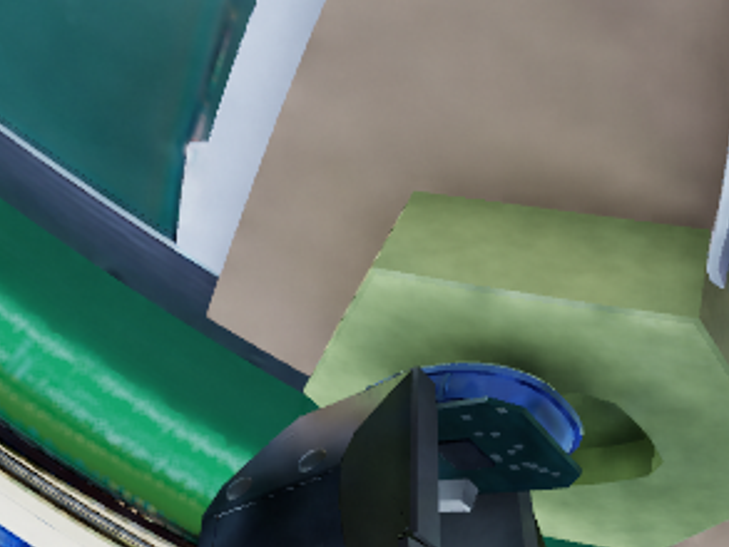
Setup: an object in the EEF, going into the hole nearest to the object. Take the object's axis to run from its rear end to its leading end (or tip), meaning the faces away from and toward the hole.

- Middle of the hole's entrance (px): (538, 446)
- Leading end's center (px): (467, 410)
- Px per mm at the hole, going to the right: 4.7
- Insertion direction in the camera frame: [0.25, -0.63, 0.74]
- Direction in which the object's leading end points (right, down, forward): [0.25, -0.61, 0.75]
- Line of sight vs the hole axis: 61°
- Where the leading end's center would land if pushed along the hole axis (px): (474, 390)
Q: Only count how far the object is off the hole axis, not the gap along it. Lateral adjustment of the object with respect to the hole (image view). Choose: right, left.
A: Right
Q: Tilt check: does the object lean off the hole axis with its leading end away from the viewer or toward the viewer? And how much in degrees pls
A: 1° away
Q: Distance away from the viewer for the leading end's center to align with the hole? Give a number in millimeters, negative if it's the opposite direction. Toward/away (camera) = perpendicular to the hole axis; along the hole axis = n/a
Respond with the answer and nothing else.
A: 14
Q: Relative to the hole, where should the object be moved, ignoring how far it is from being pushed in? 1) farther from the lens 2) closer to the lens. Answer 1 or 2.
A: 1
